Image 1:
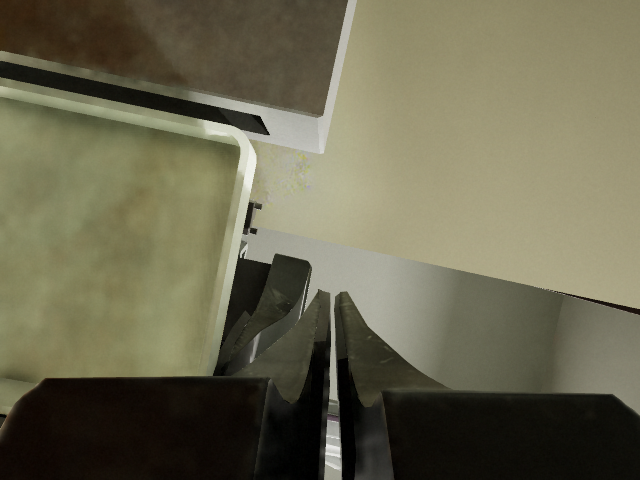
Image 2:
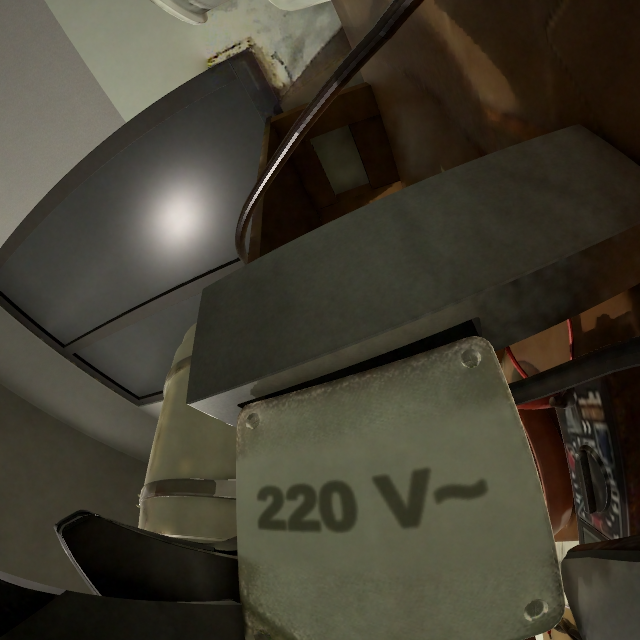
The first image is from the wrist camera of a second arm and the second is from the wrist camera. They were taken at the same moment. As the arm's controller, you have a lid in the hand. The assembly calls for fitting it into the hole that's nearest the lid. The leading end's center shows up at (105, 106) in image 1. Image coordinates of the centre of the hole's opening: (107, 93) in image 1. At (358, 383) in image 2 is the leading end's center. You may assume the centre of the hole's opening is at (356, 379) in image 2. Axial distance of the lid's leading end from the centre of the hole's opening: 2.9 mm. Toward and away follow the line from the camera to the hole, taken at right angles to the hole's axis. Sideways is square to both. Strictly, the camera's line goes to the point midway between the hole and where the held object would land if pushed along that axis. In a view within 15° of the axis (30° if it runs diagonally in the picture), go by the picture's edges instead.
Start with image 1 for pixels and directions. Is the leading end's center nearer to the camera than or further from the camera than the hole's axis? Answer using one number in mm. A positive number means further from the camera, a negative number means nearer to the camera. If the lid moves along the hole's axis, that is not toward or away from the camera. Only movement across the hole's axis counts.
2.4
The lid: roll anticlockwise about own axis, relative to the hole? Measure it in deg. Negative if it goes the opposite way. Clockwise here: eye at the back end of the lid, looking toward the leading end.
-3
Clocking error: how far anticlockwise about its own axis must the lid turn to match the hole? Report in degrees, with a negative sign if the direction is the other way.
3
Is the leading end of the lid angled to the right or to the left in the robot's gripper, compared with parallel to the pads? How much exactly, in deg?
1° left
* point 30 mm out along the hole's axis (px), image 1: (82, 208)
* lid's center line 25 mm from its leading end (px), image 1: (86, 200)
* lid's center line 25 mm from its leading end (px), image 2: (371, 463)
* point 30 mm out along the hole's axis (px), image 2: (373, 471)
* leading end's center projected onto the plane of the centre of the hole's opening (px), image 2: (357, 375)
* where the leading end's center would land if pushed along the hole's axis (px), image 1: (107, 95)
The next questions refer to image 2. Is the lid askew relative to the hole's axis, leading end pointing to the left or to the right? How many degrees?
1° right
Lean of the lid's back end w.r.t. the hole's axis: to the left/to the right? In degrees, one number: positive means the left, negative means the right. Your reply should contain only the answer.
1
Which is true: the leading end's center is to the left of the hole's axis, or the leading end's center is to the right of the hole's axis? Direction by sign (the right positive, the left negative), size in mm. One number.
0.5
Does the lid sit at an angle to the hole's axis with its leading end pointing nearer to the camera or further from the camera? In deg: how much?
0°
